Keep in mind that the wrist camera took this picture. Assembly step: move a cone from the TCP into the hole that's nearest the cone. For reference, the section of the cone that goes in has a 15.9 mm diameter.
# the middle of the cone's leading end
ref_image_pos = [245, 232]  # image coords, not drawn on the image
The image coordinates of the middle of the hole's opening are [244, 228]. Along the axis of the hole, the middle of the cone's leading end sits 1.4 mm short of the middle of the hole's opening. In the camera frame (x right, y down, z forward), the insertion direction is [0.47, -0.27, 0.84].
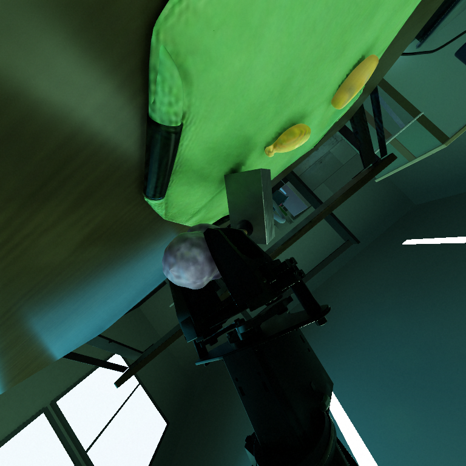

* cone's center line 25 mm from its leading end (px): [232, 238]
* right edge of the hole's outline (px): [253, 229]
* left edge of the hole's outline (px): [236, 227]

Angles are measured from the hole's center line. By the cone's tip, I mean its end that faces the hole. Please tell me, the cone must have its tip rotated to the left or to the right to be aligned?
To the left.

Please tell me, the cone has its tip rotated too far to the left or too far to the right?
Too far to the right.

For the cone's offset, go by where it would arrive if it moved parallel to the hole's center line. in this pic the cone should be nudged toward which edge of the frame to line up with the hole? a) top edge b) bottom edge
a

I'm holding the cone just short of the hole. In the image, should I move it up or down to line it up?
up

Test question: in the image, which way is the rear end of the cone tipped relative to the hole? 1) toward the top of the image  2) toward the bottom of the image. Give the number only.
1
